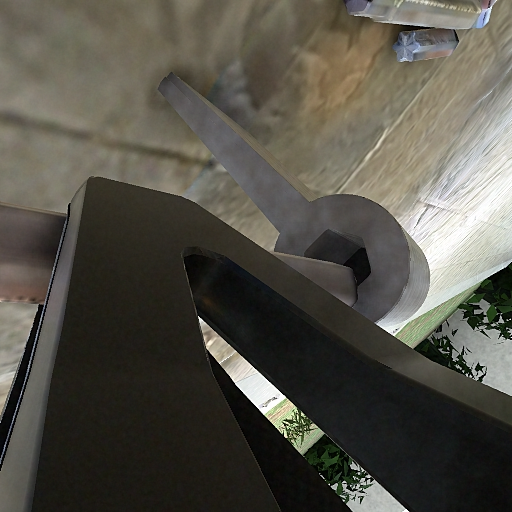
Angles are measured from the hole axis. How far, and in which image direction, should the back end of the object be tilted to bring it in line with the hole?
22.6° to the right

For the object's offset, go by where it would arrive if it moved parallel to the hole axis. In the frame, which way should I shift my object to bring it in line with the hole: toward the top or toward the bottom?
top

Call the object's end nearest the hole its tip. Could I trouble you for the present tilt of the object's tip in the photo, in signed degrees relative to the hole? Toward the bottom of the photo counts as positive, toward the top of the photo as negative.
+2.6°

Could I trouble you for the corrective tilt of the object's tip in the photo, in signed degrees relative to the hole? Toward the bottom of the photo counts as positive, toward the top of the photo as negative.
-2.6°

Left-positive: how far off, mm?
-1 mm
